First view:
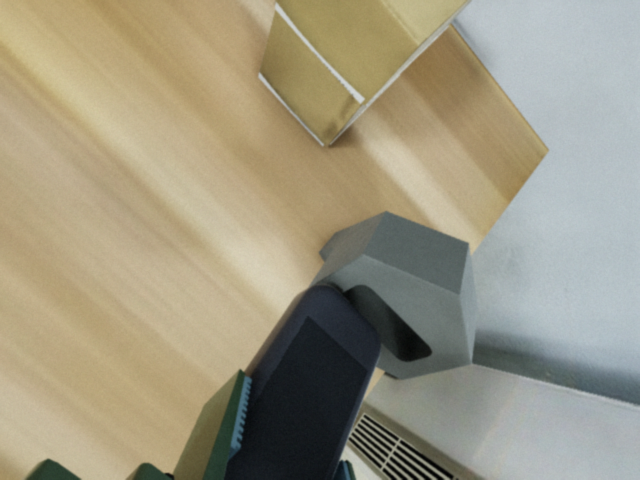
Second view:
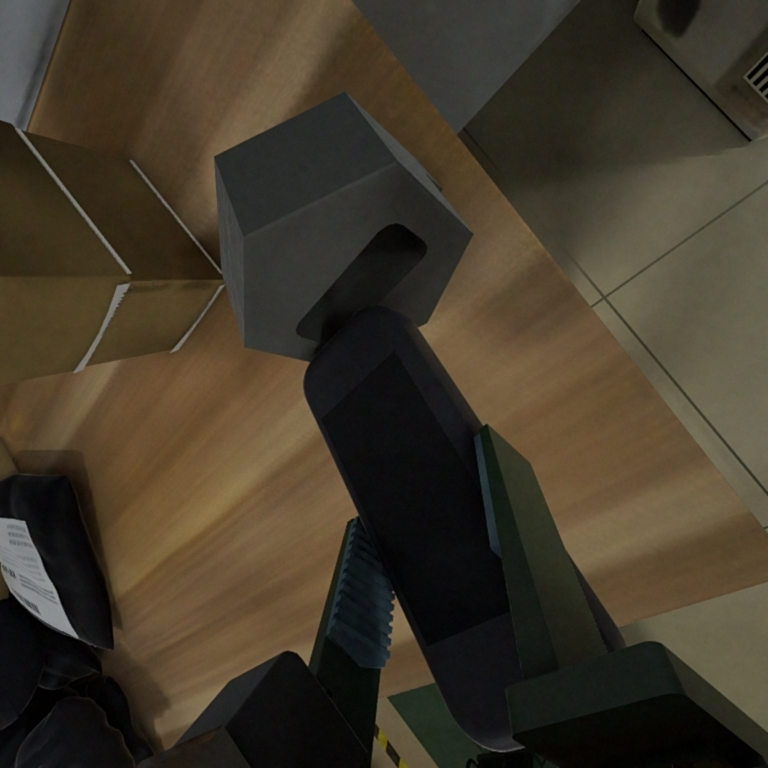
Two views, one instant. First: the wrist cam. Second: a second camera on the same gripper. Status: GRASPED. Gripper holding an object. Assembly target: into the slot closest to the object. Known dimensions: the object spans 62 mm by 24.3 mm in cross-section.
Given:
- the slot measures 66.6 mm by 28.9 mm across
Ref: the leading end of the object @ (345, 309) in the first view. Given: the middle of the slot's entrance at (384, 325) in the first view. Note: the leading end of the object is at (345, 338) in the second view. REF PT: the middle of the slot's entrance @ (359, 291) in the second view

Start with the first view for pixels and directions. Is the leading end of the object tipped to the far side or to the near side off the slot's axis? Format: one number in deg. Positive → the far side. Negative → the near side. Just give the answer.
-4

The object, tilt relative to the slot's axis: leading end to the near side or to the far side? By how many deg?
4 degrees to the near side

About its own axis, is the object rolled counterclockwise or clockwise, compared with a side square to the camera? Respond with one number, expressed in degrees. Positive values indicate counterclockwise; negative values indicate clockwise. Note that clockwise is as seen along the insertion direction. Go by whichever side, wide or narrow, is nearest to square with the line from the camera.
-25

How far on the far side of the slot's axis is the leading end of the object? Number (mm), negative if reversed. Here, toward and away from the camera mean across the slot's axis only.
-2.0
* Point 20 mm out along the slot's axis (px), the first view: (375, 349)
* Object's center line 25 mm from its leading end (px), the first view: (329, 340)
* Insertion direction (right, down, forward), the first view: [0.41, -0.56, 0.72]
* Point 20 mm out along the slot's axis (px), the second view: (377, 325)
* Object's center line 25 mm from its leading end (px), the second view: (368, 380)
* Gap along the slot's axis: 3.6 mm
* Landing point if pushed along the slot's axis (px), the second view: (342, 333)
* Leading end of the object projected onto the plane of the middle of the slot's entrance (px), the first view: (347, 305)

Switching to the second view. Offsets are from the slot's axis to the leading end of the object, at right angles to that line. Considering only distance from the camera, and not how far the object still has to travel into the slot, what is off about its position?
It is too far from the camera

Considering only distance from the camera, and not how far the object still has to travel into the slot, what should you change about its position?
Move it closer to the camera
